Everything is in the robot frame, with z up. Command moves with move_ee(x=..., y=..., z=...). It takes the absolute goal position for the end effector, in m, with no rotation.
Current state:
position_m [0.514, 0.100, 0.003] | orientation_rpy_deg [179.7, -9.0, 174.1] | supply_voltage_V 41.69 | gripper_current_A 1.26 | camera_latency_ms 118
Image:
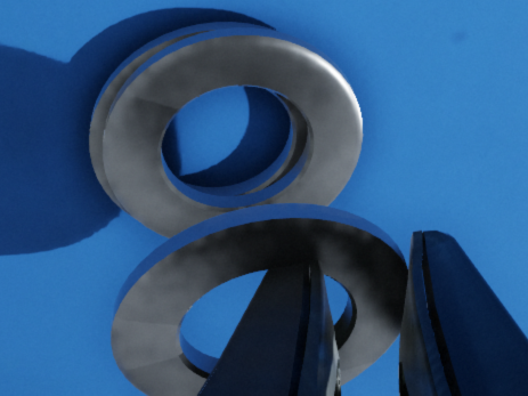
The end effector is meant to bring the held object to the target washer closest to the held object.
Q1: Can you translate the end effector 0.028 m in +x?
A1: move_ee(x=0.542, y=0.100, z=0.003)
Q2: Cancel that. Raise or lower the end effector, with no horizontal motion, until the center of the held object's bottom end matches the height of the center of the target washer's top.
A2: move_ee(x=0.514, y=0.100, z=-0.015)
